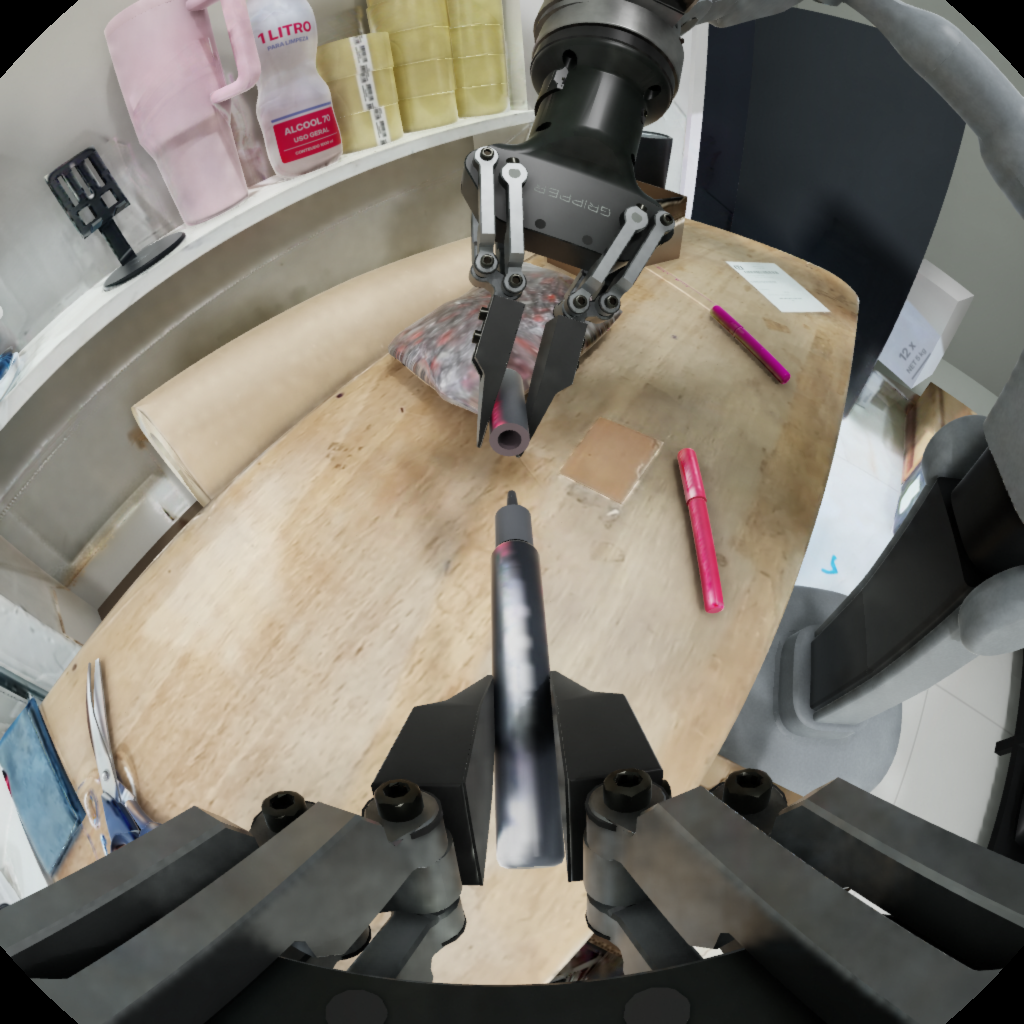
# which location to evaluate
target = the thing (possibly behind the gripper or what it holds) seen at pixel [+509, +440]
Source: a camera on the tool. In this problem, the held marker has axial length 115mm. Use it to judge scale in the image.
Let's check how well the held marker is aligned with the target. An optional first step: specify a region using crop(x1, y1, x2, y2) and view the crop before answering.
crop(410, 380, 610, 580)
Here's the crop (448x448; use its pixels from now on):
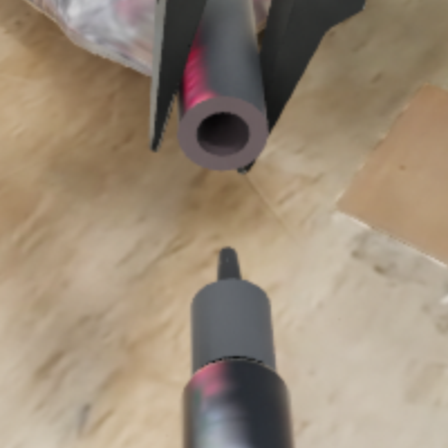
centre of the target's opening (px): [223, 134]
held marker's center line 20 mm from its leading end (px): [232, 346]
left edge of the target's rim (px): [196, 136]
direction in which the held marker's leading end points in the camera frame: [-0.03, -0.68, 0.73]
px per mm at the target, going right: 5.9
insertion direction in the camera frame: [-0.04, -0.69, 0.72]
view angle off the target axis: 35°
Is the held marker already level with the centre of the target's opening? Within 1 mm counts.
no
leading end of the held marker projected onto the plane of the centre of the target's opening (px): [222, 156]
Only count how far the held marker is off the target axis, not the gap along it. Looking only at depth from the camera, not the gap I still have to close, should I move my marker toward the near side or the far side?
Toward the near side.
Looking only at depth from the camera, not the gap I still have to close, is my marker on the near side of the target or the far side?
It's on the far side.
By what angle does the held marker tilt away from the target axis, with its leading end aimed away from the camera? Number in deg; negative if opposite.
1
